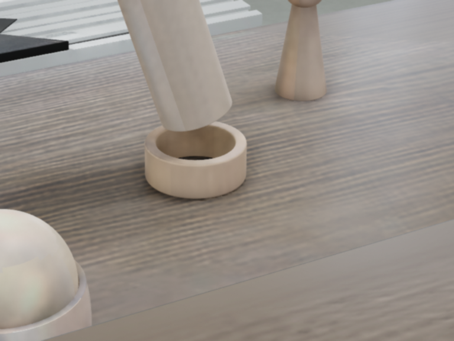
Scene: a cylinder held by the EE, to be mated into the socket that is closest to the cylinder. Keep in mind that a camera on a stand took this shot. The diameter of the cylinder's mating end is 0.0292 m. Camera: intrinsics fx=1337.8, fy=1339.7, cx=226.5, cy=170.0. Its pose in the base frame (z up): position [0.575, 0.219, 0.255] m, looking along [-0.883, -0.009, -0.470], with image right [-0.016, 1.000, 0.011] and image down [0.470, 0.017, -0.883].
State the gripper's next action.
Swing the cylinder's top 17° to the right, pivoting on its leading end. Then push it straight in.
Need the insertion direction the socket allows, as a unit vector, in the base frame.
[0.00, 0.00, -1.00]
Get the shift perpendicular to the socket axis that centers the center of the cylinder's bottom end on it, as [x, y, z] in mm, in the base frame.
[-0.2, -0.5, 0.0]
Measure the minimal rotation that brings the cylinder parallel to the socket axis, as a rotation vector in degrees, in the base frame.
[-17, -1, 0]
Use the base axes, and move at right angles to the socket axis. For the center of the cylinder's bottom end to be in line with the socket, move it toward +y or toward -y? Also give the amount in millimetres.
-y, 0.5 mm
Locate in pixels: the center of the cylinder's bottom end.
(196, 112)
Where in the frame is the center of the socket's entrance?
(195, 141)
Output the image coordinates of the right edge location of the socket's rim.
(235, 141)
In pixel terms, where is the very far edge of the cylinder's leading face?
(196, 96)
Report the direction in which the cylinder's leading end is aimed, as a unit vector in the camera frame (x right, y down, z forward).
[0.28, 0.84, 0.47]
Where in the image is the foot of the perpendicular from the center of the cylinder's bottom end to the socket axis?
(195, 112)
